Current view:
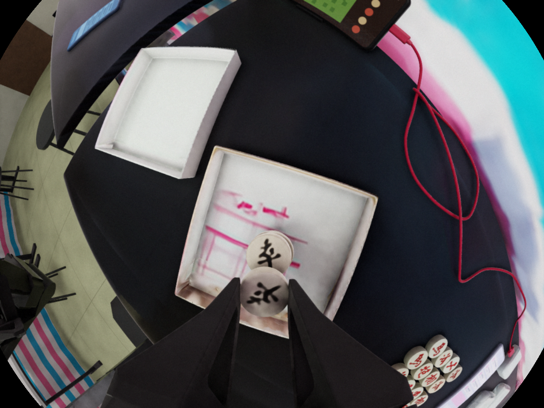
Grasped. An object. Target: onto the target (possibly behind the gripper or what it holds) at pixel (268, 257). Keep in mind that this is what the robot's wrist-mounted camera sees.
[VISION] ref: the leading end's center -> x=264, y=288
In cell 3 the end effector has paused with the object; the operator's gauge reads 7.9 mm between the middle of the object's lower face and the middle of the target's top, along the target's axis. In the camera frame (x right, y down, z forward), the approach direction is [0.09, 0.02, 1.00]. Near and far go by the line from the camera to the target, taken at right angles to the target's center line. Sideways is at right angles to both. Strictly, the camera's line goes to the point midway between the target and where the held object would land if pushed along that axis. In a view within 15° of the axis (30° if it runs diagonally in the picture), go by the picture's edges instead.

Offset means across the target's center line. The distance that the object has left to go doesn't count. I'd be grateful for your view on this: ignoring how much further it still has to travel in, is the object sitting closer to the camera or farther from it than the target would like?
farther
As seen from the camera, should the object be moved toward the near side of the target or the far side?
near
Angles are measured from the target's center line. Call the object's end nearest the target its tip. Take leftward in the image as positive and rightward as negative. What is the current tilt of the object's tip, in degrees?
6°
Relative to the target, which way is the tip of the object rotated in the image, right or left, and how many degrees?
Left, 6 degrees
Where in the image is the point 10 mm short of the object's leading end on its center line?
x=264, y=295
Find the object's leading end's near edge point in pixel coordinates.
x=273, y=267
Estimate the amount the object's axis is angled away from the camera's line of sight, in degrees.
23
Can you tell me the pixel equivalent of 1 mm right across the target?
1.7
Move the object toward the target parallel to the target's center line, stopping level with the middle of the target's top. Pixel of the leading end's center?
x=266, y=283
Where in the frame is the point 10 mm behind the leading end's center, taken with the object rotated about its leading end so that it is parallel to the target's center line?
x=262, y=295
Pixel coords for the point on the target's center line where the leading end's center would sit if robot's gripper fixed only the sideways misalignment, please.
x=266, y=260
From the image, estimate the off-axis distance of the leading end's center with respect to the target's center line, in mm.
16.3
